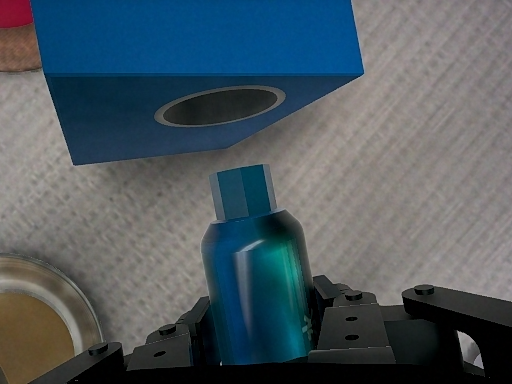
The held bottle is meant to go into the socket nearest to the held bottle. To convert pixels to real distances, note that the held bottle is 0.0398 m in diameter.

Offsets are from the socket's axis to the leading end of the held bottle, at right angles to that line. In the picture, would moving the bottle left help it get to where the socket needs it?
Yes
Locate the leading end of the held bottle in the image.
(239, 169)
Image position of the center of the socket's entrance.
(221, 109)
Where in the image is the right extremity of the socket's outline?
(277, 99)
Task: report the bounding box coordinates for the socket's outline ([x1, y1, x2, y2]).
[163, 88, 277, 125]
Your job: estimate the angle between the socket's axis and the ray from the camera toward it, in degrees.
75
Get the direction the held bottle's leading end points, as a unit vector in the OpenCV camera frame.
[-0.18, -0.98, -0.01]
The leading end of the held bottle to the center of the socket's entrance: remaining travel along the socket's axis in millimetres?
24 mm
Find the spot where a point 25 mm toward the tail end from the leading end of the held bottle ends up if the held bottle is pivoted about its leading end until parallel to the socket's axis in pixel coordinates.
(251, 234)
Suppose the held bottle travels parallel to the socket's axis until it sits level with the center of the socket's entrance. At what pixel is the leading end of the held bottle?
(227, 108)
